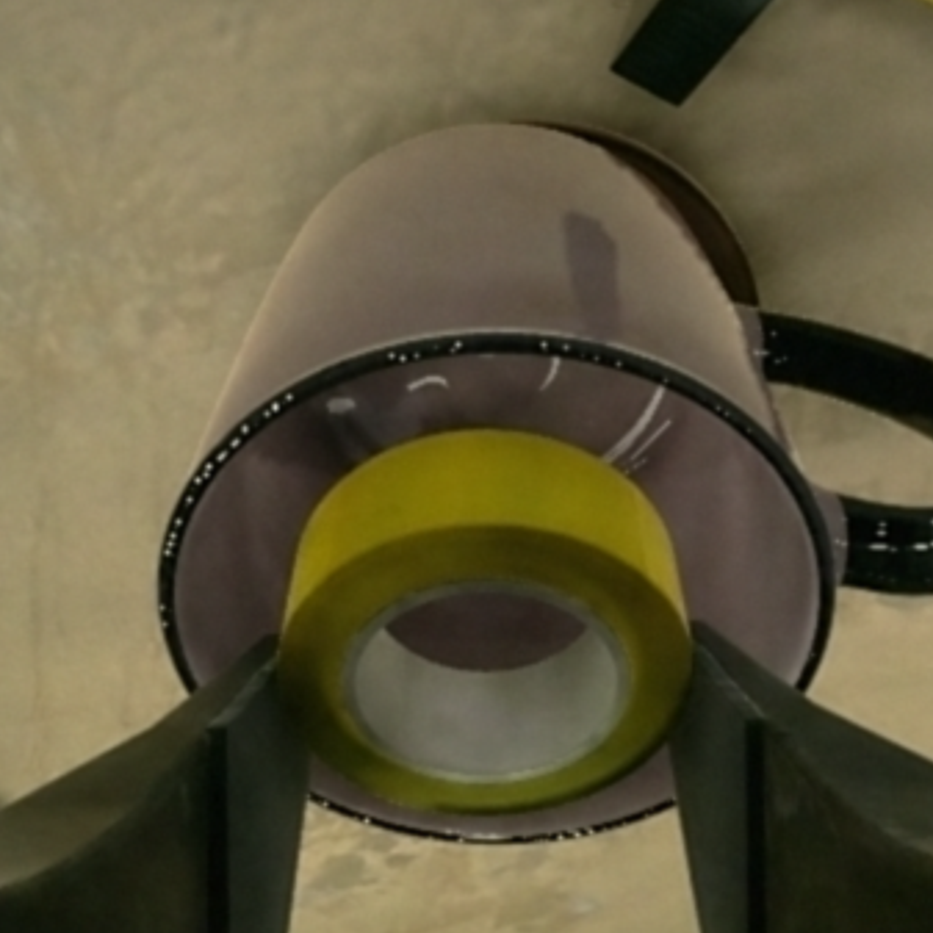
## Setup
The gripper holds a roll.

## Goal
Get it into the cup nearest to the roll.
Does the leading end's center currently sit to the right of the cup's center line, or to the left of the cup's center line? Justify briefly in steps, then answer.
Leading end at x=486, y=588, cup at x=498, y=633
Gap along the axis ≈ 4.7 mm
Pushed straight in, it lands at x=486, y=564
Its miss has a component of 12.1 px left
Scale that way ≈ 7.6 px/mm
Offset = 12.1 / 7.6 = 1.6 mm
So: Left
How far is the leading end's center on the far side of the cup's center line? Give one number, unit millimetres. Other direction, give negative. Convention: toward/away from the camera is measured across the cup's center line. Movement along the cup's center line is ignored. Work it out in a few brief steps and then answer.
Leading end at x=486, y=588, cup at x=498, y=633
Gap along the axis ≈ 4.7 mm
Pushed straight in, it lands at x=486, y=564
Its miss has a component of 68.7 px to the near side
Scale that way ≈ 5.78 px/mm
Offset = 68.7 / 5.78 = 11.9 mm
So: -11.9
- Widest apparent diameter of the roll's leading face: 379 px
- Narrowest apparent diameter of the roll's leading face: 287 px
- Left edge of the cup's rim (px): x=181, y=633
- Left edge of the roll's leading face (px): x=296, y=588
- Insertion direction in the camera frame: [-0.01, -0.64, 0.77]
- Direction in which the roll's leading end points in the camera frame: [-0.02, -0.66, 0.76]
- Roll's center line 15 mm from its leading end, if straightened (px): x=485, y=671
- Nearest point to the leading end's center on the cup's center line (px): x=498, y=657
